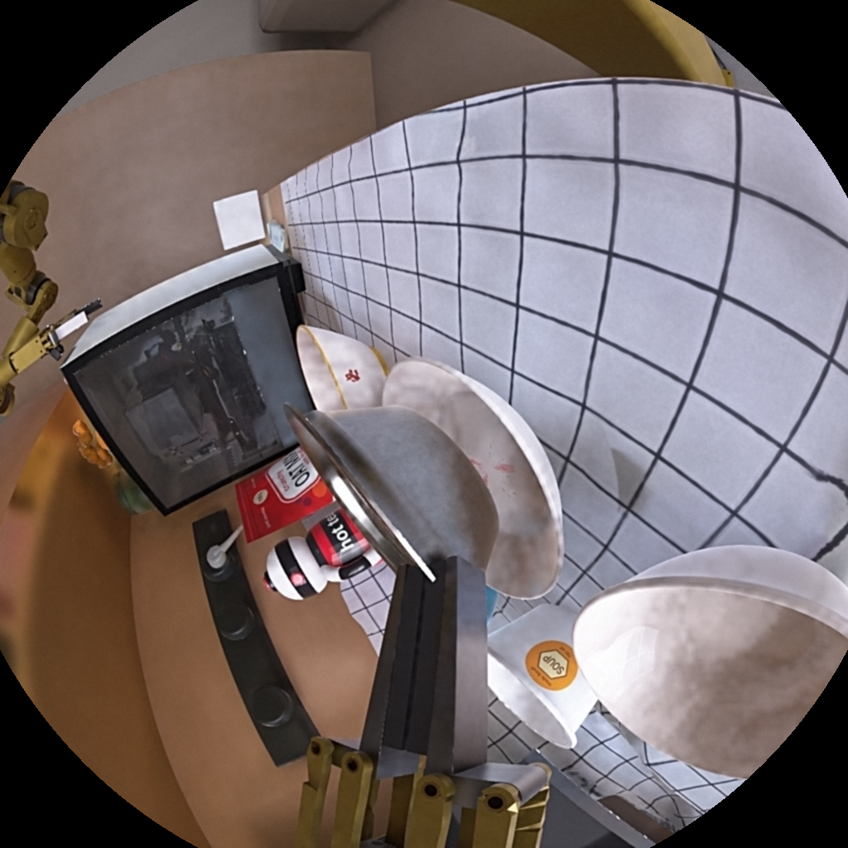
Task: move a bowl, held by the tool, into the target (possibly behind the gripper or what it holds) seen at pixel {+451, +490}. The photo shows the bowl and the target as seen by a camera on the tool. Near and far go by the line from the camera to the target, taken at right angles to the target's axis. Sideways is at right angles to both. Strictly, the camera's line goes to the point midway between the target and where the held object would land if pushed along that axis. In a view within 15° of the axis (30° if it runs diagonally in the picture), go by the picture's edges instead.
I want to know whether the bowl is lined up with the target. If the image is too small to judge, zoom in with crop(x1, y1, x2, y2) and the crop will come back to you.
crop(160, 70, 680, 590)
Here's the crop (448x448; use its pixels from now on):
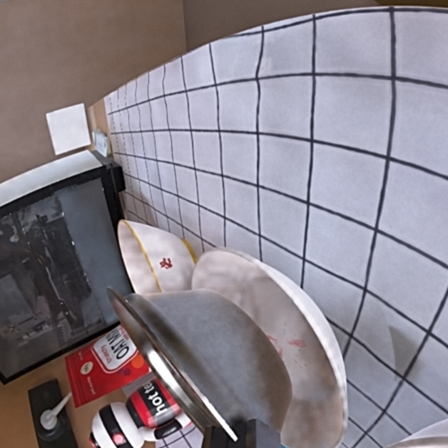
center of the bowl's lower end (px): [240, 349]
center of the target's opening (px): [251, 362]
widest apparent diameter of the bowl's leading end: 142 px
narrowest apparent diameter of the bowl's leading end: 50 px
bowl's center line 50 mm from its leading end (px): [185, 392]
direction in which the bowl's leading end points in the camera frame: [0.75, -0.54, 0.39]
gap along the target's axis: 12.1 mm
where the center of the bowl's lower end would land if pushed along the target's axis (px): [253, 341]
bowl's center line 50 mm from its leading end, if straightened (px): [179, 383]

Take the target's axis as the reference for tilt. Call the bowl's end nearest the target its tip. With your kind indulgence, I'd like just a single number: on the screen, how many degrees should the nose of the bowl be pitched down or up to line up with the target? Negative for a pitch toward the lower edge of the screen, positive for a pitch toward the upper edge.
-8°

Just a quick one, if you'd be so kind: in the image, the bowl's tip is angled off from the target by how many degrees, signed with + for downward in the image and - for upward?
-8°

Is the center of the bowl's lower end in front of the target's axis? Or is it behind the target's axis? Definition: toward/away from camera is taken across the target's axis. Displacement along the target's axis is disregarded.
in front

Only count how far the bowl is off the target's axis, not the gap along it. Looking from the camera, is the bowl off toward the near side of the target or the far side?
Near side

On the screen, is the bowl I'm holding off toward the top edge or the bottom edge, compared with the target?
top
